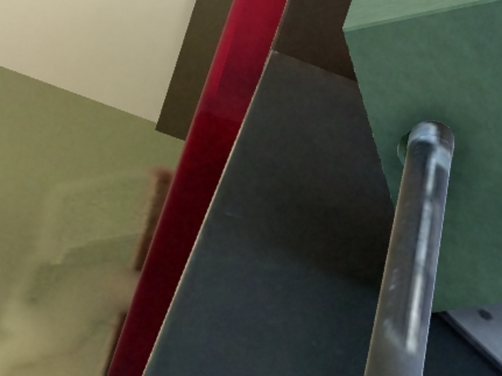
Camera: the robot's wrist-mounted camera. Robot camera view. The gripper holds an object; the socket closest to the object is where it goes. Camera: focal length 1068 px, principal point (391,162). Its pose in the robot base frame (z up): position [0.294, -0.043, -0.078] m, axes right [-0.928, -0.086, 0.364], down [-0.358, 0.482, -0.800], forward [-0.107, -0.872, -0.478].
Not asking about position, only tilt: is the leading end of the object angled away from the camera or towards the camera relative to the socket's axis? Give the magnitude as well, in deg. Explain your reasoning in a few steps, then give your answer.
If it were straight, the object would be seen about 28° from end-on
It's seen about 36° from end-on
Its tail end leans 36 - 28 = 8° away from the camera, so its leading end points towards the camera
Answer: towards, 8°

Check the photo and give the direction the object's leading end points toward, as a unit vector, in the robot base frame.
[0.01, -0.99, 0.14]

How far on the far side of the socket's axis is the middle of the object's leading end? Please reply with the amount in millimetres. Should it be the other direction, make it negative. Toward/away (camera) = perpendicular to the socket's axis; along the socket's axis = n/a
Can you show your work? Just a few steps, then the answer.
Leading end at (432,137), socket at (422,151)
Gap along the axis ≈ 3.4 mm
Pushed straight in, it lands at (432,131)
Its miss has a component of 21.4 px towards the camera
Scale that way ≈ 3.55 px/mm
Offset = 21.4 / 3.55 = 6.0 mm
Answer: -6.0

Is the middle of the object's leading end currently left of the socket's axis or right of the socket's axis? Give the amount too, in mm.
right, 1.9 mm

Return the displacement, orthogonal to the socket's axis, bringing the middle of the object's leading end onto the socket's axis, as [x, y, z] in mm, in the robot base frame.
[0.1, 0.0, -6.3]

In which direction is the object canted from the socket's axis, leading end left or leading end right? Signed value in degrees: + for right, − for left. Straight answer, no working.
2

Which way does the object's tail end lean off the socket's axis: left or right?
left

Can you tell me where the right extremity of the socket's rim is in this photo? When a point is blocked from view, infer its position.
(448,154)

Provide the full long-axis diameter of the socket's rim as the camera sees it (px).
51 px

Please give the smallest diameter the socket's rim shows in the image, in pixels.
45 px

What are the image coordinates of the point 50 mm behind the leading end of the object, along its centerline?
(409,276)

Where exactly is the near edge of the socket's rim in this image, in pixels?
(425,128)

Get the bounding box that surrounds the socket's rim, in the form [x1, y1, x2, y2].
[397, 128, 448, 173]

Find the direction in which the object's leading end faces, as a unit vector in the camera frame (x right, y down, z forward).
[0.12, -0.60, 0.79]

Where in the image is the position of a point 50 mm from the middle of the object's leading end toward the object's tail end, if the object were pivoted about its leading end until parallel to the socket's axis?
(419,250)

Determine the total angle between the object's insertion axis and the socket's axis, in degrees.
8°
